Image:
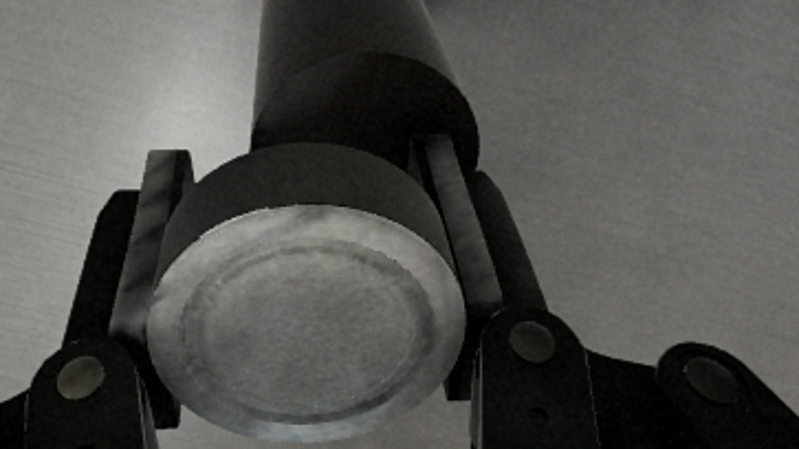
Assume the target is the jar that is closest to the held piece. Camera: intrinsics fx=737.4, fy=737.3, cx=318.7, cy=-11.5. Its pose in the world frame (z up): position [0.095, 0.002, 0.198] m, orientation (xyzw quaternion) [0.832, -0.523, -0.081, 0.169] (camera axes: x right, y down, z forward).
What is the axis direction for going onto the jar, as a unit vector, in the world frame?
[0.00, 0.00, -1.00]

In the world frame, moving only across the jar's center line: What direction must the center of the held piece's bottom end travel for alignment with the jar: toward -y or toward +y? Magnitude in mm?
-y, 10 mm

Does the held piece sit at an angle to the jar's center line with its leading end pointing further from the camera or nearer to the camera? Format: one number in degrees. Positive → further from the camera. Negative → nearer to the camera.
-3

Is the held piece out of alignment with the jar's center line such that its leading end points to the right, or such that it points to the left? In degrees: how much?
0°

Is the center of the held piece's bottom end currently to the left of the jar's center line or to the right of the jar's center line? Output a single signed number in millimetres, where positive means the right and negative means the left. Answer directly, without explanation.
-11

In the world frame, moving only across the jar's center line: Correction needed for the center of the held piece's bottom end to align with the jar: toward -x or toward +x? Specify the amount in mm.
+x, 5 mm
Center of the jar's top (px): [365, 155]
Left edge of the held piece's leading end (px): [162, 275]
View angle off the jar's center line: 35°
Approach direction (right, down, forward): [-0.04, -0.37, 0.93]
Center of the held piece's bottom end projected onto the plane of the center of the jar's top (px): [301, 158]
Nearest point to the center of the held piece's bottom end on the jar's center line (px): [382, 257]
